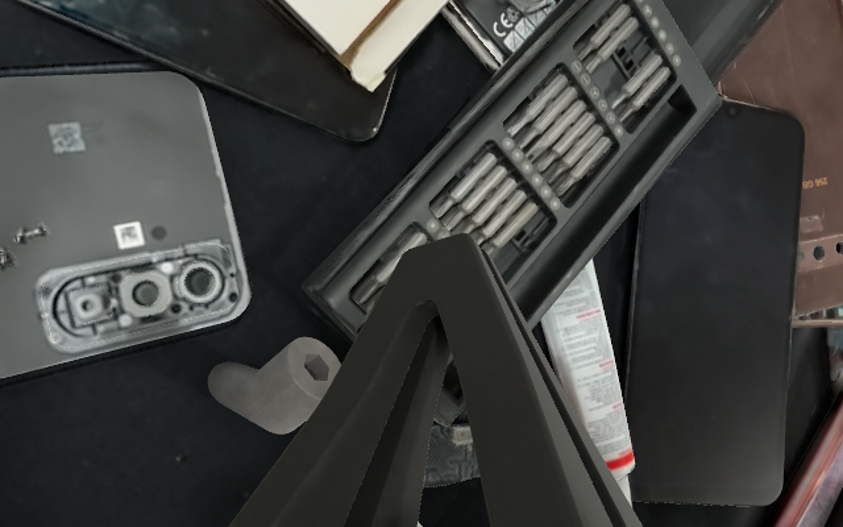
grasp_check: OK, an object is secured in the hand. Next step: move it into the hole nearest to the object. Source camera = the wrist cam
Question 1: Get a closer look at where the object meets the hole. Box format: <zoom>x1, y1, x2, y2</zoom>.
<zoom>250, 280, 390, 420</zoom>
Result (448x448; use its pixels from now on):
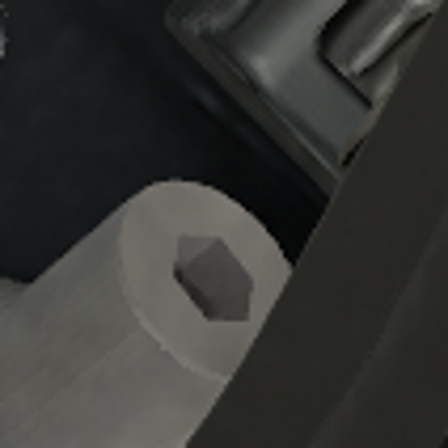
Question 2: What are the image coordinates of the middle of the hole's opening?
(213, 277)
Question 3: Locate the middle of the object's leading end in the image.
(345, 162)
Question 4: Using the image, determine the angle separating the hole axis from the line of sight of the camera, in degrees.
50°
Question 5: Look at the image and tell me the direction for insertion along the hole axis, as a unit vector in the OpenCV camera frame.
[-0.68, 0.57, 0.47]
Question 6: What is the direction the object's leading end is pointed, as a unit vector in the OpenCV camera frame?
[-0.58, 0.63, 0.52]
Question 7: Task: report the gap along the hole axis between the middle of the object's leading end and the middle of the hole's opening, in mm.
18.0 mm
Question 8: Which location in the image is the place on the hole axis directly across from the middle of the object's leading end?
(375, 145)
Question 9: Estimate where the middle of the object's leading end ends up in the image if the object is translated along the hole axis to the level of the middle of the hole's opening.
(181, 297)
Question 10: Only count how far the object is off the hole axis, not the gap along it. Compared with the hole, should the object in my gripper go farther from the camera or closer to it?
It should go farther from the camera.
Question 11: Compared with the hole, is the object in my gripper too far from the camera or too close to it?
It's too close to the camera.
